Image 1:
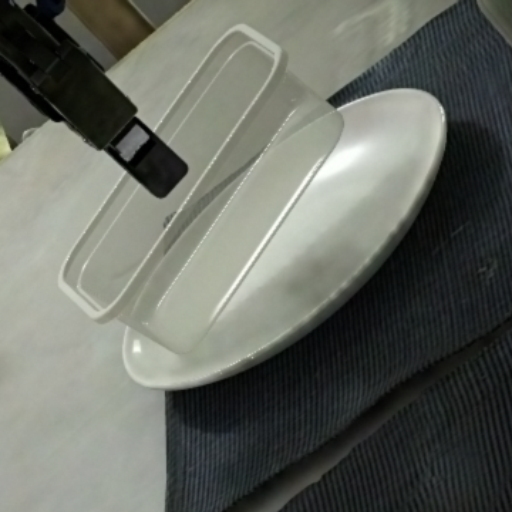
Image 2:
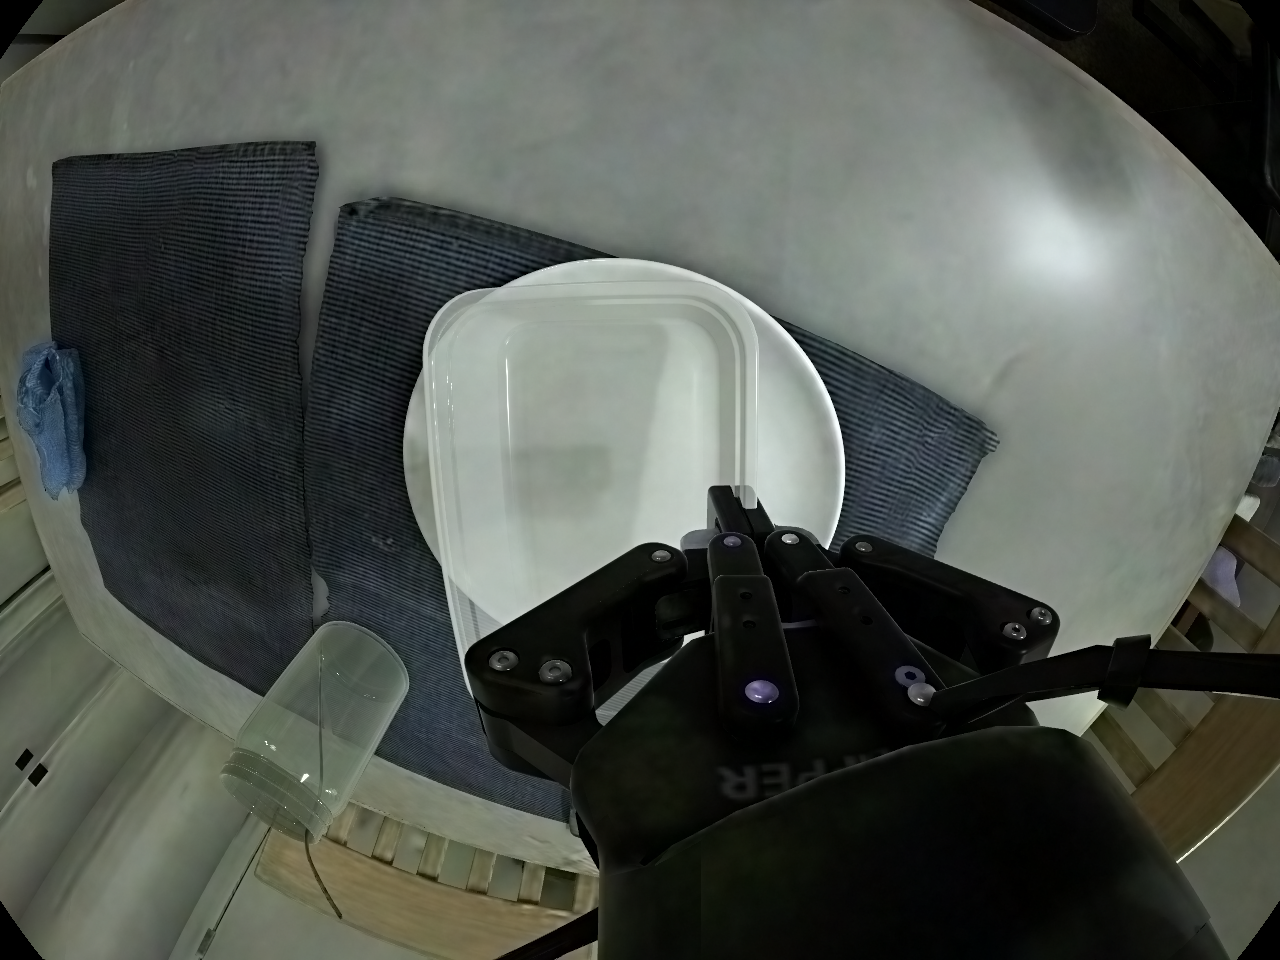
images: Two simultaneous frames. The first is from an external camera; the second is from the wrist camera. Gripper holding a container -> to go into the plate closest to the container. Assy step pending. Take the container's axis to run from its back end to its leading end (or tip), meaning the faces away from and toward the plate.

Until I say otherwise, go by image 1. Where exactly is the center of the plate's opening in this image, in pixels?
x=281, y=234
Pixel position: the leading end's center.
x=248, y=224
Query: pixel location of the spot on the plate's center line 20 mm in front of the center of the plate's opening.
x=255, y=205
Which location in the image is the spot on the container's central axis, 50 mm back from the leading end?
x=167, y=167
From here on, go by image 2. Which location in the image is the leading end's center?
x=612, y=500
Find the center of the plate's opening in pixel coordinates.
x=614, y=500
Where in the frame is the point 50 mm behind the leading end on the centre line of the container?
x=591, y=545
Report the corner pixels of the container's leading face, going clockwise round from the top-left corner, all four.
x=506, y=330, x=715, y=324, x=709, y=648, x=530, y=642
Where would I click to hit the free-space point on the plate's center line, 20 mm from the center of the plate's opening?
x=607, y=524
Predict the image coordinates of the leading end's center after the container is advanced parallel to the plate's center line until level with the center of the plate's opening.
x=617, y=483
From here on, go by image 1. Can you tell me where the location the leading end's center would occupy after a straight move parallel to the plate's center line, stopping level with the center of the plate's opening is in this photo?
x=268, y=245
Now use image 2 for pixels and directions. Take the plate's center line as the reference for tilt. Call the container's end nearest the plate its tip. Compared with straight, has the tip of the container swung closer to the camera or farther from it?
farther
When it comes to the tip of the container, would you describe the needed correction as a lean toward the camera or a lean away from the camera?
Toward
